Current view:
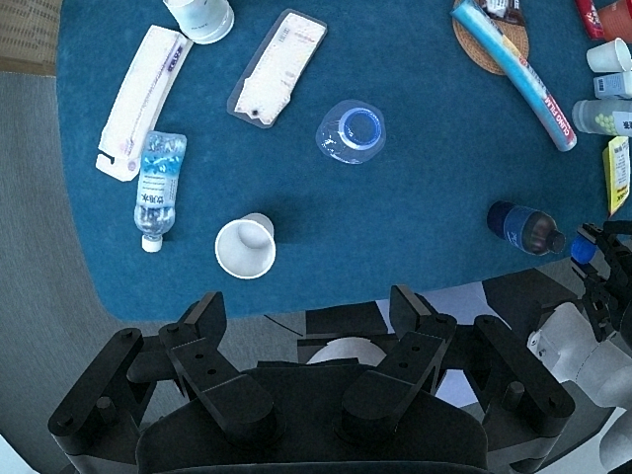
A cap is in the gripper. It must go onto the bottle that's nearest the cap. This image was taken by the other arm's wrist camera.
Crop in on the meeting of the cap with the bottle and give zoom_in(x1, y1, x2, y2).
zoom_in(520, 180, 620, 280)
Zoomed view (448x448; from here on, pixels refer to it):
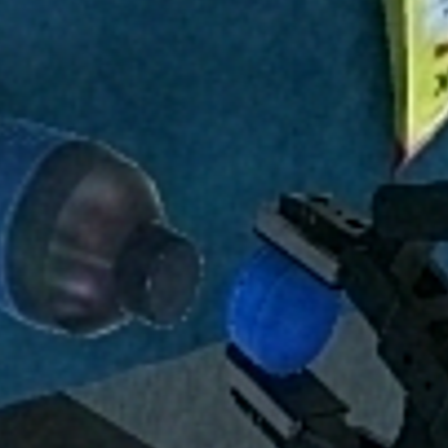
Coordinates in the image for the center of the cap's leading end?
(273, 294)
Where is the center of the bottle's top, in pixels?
(176, 283)
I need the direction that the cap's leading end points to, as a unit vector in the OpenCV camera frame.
[0.17, -0.42, 0.89]
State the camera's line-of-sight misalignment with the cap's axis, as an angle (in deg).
48
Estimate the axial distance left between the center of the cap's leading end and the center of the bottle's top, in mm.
38.9
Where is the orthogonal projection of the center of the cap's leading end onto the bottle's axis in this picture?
(270, 328)
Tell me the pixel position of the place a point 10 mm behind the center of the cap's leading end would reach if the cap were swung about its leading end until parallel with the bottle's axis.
(299, 307)
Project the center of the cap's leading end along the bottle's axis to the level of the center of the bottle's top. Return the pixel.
(177, 252)
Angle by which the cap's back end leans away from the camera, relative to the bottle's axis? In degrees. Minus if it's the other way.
-9
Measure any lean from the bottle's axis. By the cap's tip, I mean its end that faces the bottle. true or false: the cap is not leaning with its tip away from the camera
false
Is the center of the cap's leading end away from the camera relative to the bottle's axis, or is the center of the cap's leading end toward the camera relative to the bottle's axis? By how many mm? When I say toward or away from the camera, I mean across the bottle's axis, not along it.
Hard to tell from this view: somewhere between 11.0 mm toward and 0.0 mm. A closer look or another angle would help.
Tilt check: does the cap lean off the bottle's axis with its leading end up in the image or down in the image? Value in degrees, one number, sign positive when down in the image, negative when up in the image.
-11
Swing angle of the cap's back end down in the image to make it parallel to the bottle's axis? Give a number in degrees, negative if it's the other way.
-11
